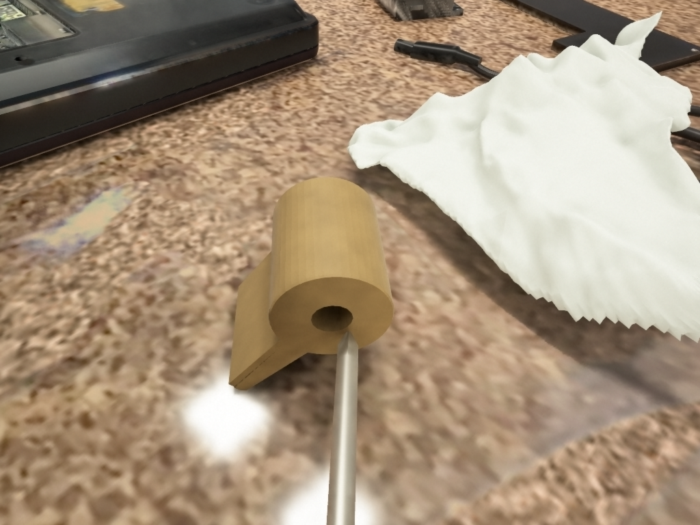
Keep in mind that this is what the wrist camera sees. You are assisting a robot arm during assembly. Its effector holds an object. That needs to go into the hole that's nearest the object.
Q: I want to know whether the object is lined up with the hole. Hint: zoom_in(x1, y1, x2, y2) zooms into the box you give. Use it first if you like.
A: zoom_in(250, 260, 430, 440)
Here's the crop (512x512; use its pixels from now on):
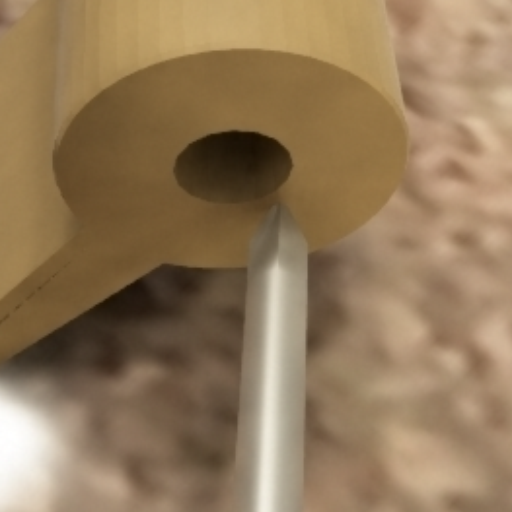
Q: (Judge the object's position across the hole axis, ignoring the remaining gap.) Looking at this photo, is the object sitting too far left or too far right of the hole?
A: It's sitting too far right.
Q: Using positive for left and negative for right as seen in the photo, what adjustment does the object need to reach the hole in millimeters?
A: +3.8 mm
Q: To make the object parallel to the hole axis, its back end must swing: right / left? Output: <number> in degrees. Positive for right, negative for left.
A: 6
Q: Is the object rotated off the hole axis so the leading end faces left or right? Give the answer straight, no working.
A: right
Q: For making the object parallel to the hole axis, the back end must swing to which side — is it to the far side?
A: yes
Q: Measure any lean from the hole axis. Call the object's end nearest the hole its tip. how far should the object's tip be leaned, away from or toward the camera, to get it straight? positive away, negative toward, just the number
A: -9°
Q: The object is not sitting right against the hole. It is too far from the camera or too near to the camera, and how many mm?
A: Too far from the camera, by 4.1 mm.
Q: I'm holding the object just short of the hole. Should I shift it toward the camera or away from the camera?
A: I should shift it toward the camera.
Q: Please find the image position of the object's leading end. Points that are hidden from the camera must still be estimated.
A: (280, 206)
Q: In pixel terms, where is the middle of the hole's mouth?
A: (233, 168)
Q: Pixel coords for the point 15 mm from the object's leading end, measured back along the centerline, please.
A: (275, 339)
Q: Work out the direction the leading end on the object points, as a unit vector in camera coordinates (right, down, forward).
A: [0.02, -0.60, 0.80]
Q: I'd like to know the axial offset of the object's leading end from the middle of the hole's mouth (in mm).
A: 1.5
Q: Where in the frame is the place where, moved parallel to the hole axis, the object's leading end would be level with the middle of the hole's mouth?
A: (279, 192)
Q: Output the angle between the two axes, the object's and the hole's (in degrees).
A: 10
